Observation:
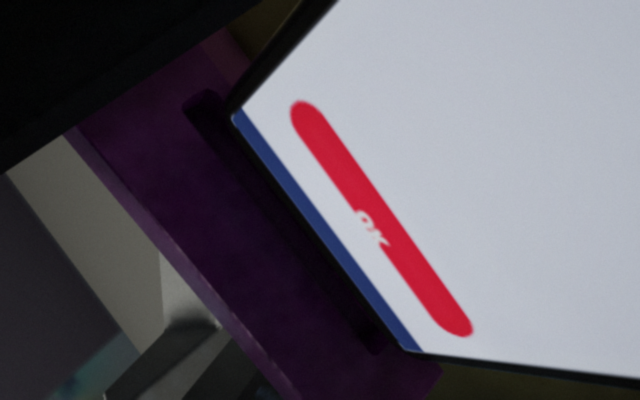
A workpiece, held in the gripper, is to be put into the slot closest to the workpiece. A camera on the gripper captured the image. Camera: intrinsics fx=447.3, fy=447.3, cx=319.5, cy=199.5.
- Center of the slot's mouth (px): [296, 227]
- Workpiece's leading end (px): [320, 232]
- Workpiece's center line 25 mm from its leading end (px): [383, 214]
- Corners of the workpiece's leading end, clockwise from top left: [222, 128], [248, 111], [406, 324], [388, 347]
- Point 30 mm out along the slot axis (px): [359, 214]
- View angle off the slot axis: 23°
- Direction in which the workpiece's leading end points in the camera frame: [-0.49, 0.21, 0.84]
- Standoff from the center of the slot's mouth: 1 mm
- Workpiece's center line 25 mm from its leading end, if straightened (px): [375, 223]
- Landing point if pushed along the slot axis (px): [318, 233]
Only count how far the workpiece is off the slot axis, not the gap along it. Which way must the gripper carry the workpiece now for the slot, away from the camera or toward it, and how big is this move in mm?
Toward the camera, 6 mm.
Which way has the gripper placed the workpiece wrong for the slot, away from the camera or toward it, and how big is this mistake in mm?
Away from the camera, 6 mm.
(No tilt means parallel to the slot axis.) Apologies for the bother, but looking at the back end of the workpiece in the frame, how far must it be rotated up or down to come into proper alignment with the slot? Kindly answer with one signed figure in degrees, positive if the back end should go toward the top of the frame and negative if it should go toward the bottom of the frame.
-4°
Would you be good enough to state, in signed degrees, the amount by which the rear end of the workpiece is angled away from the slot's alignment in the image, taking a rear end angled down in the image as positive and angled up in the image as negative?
-4°
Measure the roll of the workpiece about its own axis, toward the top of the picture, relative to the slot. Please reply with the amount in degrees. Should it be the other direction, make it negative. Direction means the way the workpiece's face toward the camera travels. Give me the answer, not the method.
0
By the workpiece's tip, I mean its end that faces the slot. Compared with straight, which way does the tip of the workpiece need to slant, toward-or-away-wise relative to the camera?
Away from the camera
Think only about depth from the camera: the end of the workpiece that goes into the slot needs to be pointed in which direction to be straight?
Away from the camera
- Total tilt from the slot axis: 6°
